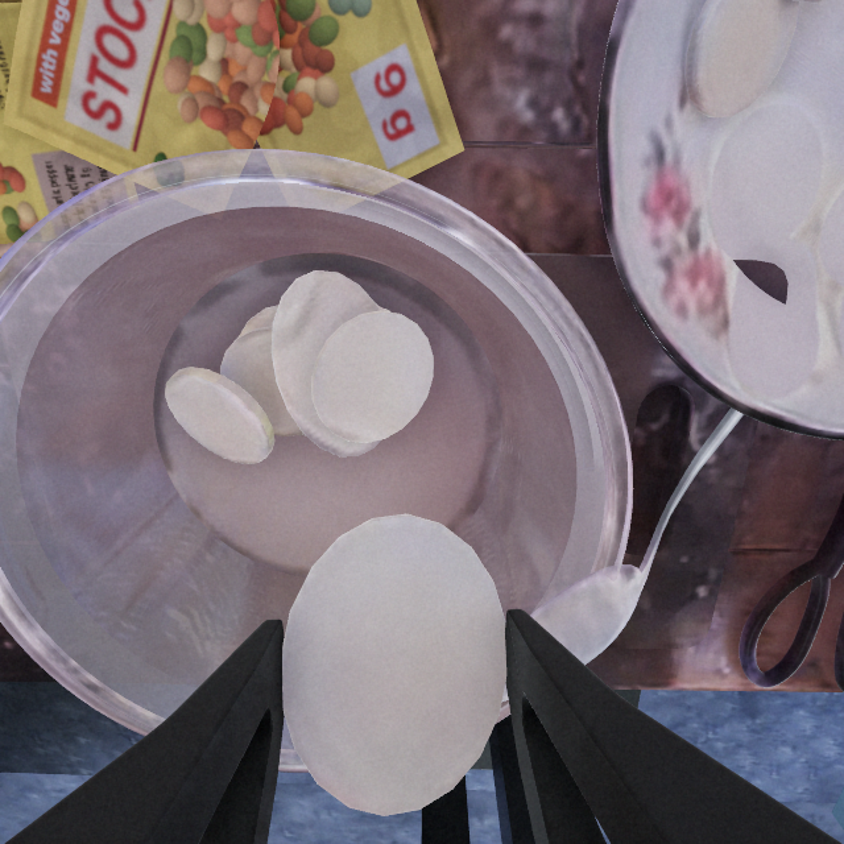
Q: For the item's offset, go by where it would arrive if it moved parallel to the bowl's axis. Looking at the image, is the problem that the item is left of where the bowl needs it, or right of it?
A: It's right of it.

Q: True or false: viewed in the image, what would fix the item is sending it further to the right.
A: False

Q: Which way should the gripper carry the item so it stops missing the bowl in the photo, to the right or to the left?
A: It should carry it to the left.

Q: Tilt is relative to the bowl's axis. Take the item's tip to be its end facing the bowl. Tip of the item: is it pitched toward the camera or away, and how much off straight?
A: Away, 27°
